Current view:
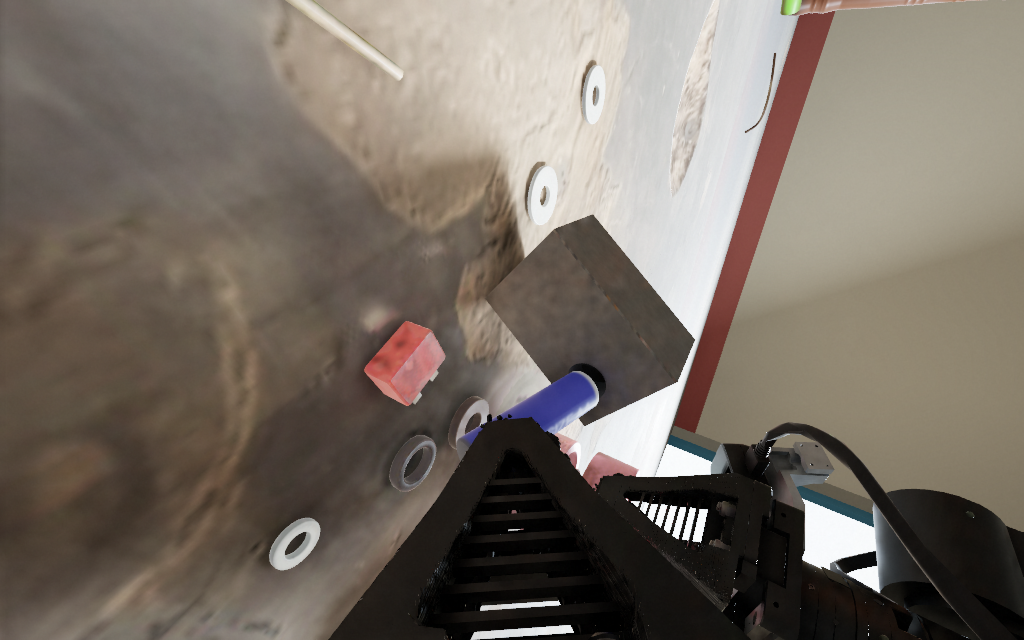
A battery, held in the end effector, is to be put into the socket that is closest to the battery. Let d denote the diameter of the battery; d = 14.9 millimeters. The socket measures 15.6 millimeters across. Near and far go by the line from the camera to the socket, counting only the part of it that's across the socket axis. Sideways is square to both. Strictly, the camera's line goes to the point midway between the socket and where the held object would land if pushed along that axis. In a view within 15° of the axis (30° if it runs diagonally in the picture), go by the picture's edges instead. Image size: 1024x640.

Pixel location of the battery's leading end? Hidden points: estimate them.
(586, 387)
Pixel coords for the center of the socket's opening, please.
(586, 381)
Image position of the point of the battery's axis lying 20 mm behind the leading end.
(547, 411)
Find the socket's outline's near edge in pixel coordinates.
(596, 368)
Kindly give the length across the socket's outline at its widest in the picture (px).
42 px
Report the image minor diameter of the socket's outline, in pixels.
33 px
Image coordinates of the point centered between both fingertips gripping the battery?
(510, 437)
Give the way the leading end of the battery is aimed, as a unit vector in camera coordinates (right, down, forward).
[0.77, -0.33, 0.55]
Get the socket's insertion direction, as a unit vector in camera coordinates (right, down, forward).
[0.53, -0.35, 0.77]
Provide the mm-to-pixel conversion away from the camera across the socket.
2.1
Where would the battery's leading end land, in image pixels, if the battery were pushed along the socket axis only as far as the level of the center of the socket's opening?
(588, 383)
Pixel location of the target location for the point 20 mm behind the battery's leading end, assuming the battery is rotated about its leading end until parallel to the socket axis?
(563, 416)
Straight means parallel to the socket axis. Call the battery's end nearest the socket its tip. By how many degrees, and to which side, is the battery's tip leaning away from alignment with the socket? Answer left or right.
15 degrees, right
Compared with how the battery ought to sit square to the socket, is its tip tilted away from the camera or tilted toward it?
Toward it
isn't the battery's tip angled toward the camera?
yes
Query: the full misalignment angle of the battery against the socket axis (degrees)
19°
